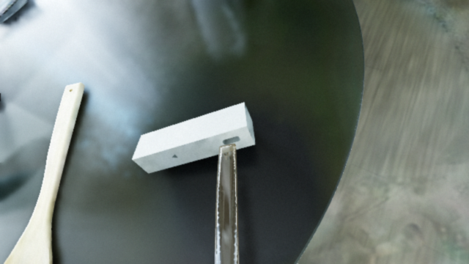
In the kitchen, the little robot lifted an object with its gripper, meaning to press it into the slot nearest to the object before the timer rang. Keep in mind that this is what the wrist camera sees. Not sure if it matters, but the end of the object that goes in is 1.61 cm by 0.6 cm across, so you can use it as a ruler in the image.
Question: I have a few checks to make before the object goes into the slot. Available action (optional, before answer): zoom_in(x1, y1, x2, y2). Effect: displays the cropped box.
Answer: zoom_in(180, 120, 280, 220)
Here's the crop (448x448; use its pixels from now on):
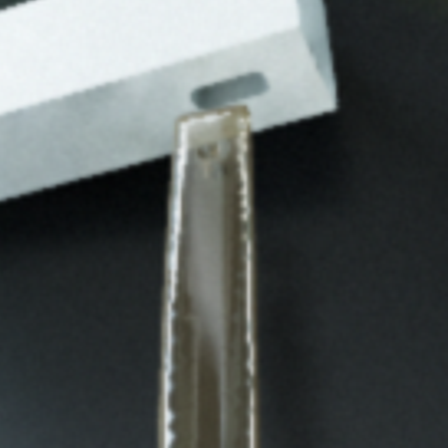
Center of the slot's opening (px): [229, 91]
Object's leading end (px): [213, 115]
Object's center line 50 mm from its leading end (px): [211, 316]
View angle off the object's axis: 42°
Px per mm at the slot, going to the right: 4.8
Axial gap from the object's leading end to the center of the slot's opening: 4.7 mm
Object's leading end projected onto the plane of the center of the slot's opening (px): [212, 98]
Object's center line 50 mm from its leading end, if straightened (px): [216, 334]
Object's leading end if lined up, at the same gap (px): [230, 107]
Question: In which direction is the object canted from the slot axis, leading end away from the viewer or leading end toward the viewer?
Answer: Away
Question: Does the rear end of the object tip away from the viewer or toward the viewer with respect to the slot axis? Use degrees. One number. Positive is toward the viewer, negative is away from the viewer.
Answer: 6
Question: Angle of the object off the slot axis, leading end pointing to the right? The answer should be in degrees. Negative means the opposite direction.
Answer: 1
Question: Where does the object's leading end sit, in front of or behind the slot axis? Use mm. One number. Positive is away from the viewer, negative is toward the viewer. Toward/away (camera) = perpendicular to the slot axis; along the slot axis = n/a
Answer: 2.2
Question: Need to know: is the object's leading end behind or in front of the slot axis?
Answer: Behind
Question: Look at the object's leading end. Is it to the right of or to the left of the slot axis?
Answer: Left
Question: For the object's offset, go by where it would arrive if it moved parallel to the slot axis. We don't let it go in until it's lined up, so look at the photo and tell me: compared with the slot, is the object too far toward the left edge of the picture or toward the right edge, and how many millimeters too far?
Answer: Toward the left edge, 3.6 mm
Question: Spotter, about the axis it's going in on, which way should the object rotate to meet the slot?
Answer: Counterclockwise
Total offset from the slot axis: 4.2 mm
